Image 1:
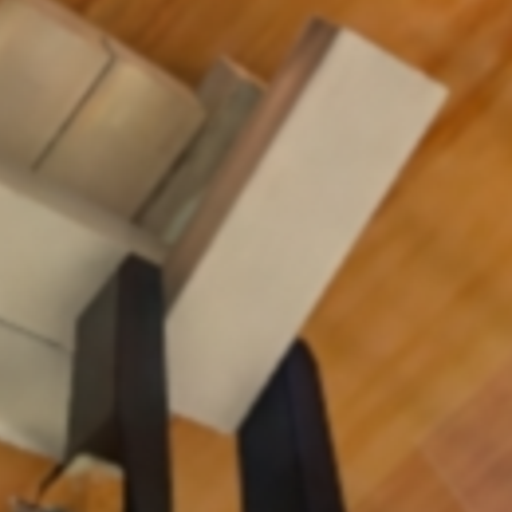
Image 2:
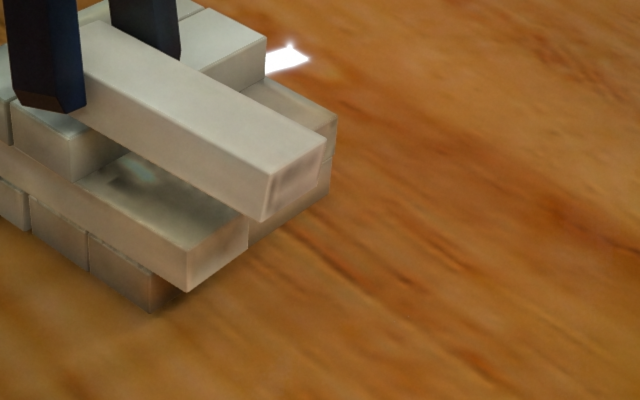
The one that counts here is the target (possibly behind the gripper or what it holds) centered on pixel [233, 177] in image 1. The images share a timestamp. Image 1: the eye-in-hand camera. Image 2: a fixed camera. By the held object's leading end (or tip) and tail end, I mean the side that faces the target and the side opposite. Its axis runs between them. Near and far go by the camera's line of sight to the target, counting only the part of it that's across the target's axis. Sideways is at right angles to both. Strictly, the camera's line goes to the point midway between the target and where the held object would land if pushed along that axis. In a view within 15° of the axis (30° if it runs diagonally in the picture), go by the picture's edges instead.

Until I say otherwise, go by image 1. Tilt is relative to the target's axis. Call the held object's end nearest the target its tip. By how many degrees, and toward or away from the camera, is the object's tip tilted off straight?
7.8 degrees, away from the camera.
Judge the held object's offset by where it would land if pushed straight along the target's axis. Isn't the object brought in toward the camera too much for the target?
Yes
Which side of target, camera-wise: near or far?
Near.
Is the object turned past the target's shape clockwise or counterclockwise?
counterclockwise
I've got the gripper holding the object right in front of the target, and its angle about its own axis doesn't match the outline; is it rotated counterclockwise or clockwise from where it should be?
It's rotated 3.2° counterclockwise from where it should be.
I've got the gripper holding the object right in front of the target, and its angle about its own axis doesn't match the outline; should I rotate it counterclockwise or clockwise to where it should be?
Rotate it 3.2° clockwise.
